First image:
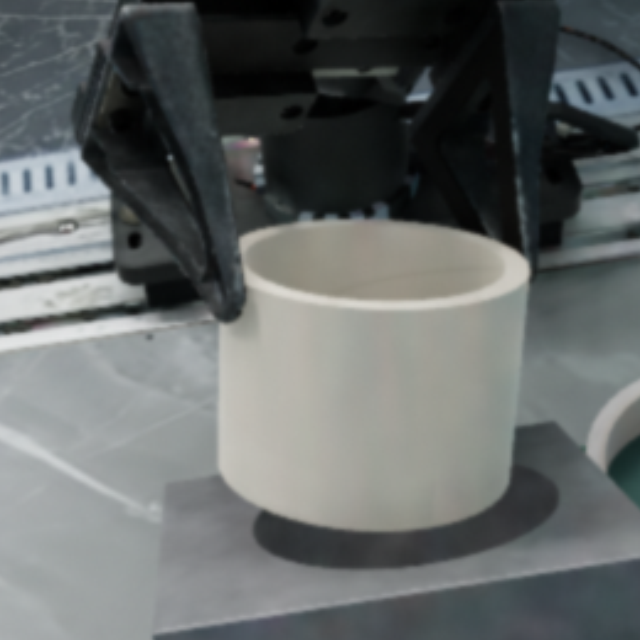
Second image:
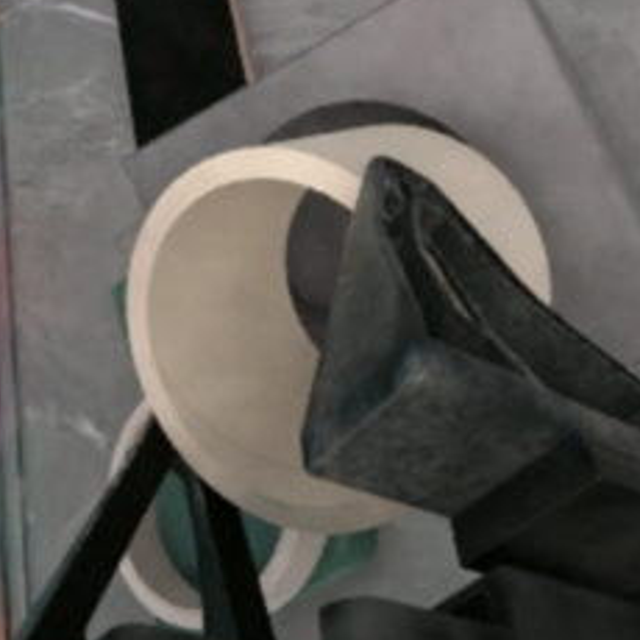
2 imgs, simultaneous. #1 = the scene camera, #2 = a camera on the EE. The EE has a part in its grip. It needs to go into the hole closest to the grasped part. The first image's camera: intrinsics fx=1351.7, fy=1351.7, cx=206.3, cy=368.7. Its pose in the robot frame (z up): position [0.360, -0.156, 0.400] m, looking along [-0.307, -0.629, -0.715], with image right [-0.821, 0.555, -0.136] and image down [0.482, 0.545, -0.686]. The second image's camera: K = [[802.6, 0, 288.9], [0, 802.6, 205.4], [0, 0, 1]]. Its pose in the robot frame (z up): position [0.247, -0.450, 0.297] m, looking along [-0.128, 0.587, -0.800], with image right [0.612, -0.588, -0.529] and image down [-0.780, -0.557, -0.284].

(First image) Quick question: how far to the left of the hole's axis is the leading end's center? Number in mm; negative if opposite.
9.2
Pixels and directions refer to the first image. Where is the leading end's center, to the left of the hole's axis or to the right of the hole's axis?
Left
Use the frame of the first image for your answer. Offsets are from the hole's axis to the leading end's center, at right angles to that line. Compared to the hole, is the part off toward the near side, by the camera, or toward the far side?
Toward the far side, 7.5 mm.
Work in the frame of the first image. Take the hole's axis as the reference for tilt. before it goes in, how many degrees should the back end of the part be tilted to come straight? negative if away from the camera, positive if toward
-8°
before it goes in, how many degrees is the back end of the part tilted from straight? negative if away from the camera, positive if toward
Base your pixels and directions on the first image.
+8°
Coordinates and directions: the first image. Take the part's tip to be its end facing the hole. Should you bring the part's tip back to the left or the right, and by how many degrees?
The right, 10°
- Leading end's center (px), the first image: (362, 462)
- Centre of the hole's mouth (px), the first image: (403, 508)
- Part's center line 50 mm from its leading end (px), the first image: (371, 290)
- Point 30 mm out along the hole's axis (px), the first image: (388, 403)
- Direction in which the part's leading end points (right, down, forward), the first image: [-0.01, 0.93, 0.37]
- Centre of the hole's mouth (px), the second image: (363, 249)
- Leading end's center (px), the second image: (394, 276)
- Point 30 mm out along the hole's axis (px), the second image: (334, 282)
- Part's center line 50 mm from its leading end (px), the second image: (296, 332)
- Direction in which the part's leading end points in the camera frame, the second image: [0.52, -0.16, 0.84]
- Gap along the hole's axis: 12.1 mm
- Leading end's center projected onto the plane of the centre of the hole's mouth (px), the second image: (403, 263)
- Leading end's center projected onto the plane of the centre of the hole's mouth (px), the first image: (368, 503)
